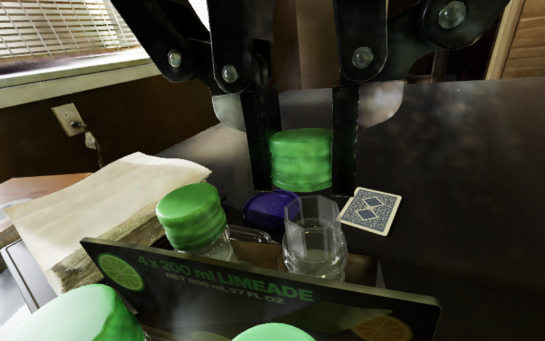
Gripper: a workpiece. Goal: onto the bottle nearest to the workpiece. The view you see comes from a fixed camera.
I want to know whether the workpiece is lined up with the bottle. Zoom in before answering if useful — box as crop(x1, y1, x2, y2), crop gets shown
crop(250, 120, 410, 280)
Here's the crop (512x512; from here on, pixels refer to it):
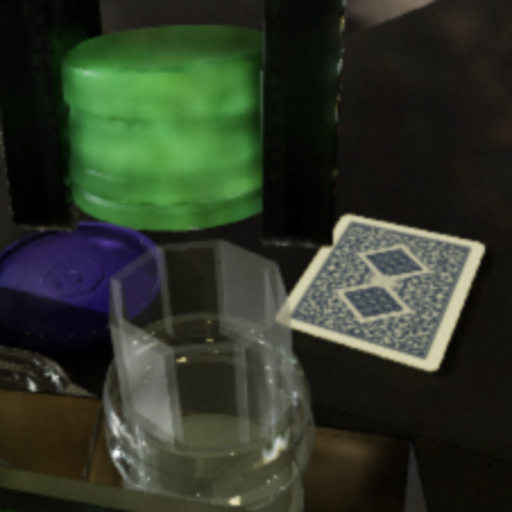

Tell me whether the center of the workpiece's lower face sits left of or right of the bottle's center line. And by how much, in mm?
1.1 mm left

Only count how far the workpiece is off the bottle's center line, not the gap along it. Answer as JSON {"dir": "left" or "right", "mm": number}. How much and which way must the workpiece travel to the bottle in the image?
{"dir": "right", "mm": 1.1}

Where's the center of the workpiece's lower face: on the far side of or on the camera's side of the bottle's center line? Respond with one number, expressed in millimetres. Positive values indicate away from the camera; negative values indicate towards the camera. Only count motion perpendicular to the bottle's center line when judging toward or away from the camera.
+13.1

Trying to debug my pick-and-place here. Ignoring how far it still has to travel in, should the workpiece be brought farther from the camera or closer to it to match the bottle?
Closer

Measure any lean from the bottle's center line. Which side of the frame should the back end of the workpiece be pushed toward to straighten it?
Left

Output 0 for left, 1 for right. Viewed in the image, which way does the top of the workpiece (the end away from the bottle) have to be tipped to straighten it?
0

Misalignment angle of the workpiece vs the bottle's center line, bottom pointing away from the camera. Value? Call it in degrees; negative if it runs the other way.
-8.7

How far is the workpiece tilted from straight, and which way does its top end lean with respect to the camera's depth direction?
8.7 degrees, top end away from the camera
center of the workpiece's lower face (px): [174, 187]
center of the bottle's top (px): [194, 291]
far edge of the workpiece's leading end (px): [171, 152]
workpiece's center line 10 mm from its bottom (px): [171, 107]
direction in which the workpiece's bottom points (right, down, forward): [0.09, 0.94, 0.34]
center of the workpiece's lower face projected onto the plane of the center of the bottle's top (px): [178, 225]
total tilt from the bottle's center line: 9.1°
